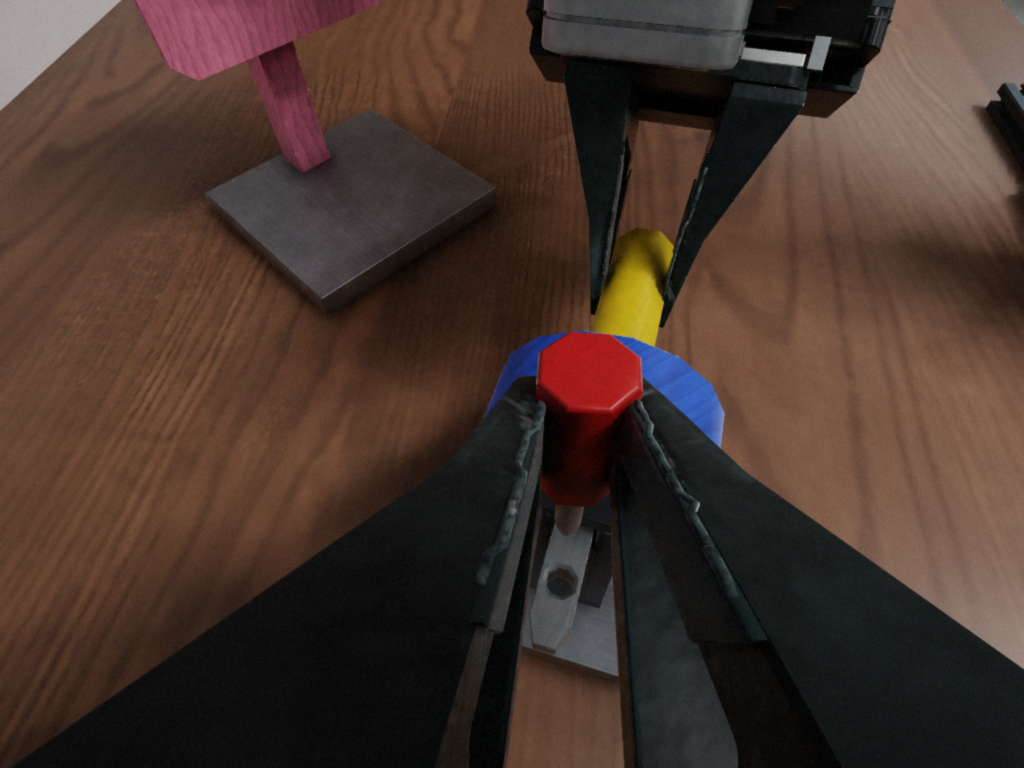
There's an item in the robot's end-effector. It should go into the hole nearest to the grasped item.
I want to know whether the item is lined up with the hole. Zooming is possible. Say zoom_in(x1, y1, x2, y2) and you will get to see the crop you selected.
zoom_in(450, 450, 640, 640)
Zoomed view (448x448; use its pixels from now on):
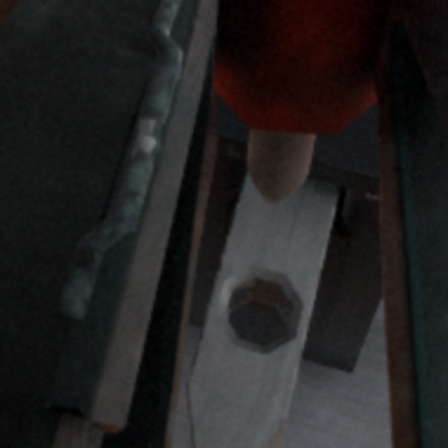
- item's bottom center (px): (273, 192)
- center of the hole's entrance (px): (259, 308)
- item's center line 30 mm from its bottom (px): (297, 30)
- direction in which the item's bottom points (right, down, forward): [0.01, 0.61, 0.79]
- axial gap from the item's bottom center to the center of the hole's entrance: 28.3 mm
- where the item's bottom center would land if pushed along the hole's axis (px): (261, 282)
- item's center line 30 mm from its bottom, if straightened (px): (293, 50)
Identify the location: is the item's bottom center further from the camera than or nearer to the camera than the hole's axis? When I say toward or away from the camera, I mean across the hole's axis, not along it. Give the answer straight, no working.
further
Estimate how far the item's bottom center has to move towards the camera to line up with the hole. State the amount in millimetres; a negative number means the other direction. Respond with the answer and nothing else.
+2.8
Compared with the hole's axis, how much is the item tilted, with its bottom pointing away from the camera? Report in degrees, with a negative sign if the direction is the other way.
-3
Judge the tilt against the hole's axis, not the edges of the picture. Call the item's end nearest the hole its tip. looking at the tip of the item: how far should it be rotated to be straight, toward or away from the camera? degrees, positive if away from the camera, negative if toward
+3°
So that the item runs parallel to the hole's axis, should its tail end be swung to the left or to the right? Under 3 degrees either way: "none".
none
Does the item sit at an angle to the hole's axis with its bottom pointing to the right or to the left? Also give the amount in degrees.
0 degrees
